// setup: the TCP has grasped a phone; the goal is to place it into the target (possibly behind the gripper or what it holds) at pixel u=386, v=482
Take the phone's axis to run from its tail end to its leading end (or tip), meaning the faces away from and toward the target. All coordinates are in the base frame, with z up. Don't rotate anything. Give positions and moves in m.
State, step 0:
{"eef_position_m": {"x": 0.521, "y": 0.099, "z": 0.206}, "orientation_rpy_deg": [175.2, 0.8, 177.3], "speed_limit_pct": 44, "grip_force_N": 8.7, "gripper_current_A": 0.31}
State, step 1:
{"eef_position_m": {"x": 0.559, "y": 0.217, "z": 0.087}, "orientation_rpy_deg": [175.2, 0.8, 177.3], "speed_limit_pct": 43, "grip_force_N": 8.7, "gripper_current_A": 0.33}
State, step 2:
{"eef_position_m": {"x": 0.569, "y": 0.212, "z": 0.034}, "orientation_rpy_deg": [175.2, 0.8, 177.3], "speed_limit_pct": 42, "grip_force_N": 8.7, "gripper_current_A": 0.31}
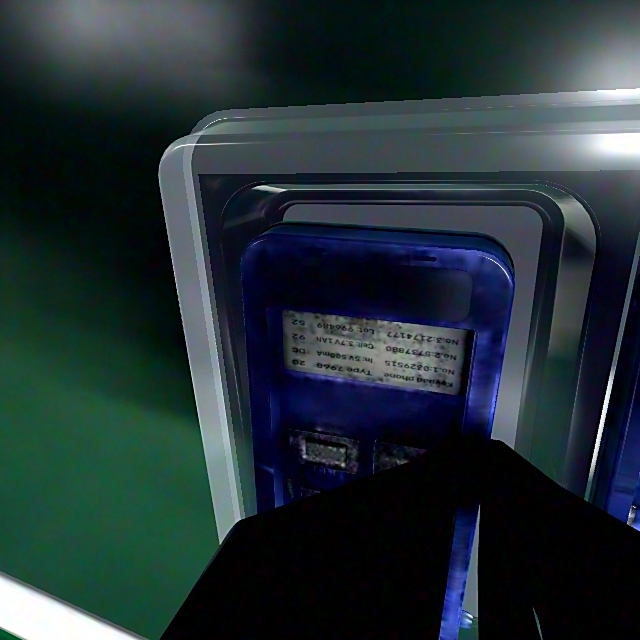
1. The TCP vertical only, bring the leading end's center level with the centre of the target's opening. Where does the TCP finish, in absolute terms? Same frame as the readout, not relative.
{"x": 0.569, "y": 0.212, "z": 0.031}

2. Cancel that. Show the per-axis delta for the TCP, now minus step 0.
{"x": 0.048, "y": 0.113, "z": -0.172}

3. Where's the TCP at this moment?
{"x": 0.569, "y": 0.212, "z": 0.034}

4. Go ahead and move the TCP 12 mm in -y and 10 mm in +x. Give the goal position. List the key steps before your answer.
Now at {"x": 0.569, "y": 0.212, "z": 0.034}
Move by {"x": 0.010, "y": -0.012, "z": 0.000}
x: 0.569 + 0.010 = 0.579
y: 0.212 - 0.012 = 0.200
z: 0.034 + 0.000 = 0.034
So: {"x": 0.579, "y": 0.200, "z": 0.034}
